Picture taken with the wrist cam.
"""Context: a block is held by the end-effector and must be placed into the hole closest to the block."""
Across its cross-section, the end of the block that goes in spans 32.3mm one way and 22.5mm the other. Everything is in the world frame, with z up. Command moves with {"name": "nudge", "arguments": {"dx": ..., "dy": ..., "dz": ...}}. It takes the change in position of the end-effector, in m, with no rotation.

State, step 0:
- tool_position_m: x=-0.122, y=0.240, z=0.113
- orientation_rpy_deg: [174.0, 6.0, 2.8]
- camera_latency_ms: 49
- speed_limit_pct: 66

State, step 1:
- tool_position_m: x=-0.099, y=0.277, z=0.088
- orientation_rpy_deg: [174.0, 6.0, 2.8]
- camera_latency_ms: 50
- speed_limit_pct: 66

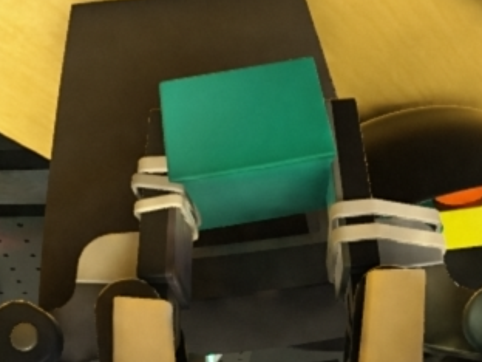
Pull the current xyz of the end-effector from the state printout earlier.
x=-0.099, y=0.277, z=0.088

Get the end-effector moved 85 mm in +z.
{"name": "nudge", "arguments": {"dx": 0.000, "dy": 0.000, "dz": 0.085}}

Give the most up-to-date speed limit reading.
66%
